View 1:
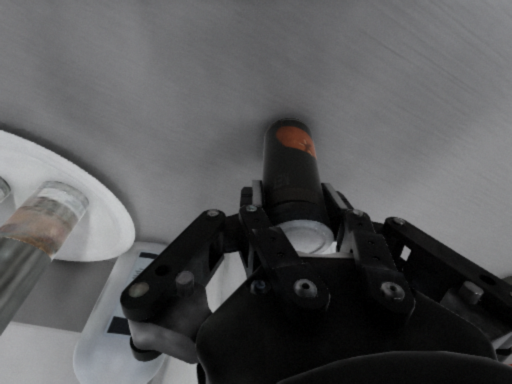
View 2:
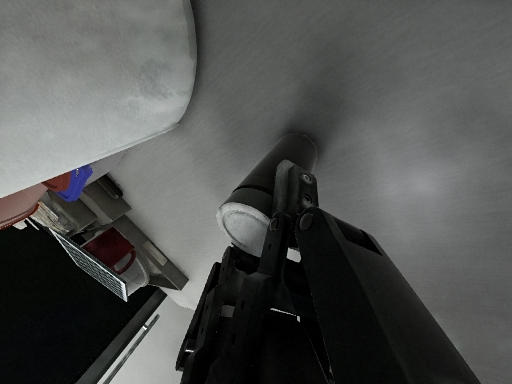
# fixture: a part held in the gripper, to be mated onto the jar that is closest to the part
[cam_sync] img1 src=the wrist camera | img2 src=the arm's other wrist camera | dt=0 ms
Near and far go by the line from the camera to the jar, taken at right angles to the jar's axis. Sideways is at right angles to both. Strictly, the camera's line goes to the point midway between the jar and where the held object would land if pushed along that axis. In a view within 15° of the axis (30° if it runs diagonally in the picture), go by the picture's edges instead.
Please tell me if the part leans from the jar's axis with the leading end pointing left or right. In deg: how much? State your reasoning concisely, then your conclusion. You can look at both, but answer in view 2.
Leading end at (258, 216)
10 mm back along its center line: (250, 229)
If it were straight, that would be at (251, 228)
The difference has a component of 0.5 px left
At about 1.86 px/mm, that's 0.5 / 1.86 = 0.3 mm
Its back end leans asin(0.3 / 10) = 2° that way, so its leading end points right
Final answer: 2° right
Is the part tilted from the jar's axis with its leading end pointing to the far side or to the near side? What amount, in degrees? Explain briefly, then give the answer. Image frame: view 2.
If it were straight, the part would be seen about 49° from end-on
It's seen about 53° from end-on
Its back end leans 53 - 49 = 4° to the far side, so its leading end points to the near side
Final answer: 4° to the near side
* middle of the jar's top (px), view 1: (293, 222)
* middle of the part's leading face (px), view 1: (294, 224)
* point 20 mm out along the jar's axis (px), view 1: (294, 251)
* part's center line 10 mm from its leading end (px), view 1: (296, 238)
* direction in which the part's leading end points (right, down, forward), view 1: [-0.02, -0.73, 0.68]
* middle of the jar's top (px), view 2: (259, 213)
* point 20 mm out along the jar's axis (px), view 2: (243, 239)
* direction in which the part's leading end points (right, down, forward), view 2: [0.45, -0.59, 0.68]
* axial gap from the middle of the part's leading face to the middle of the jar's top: 1.7 mm
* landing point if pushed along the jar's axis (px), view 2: (259, 214)
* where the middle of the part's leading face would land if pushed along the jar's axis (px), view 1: (293, 221)
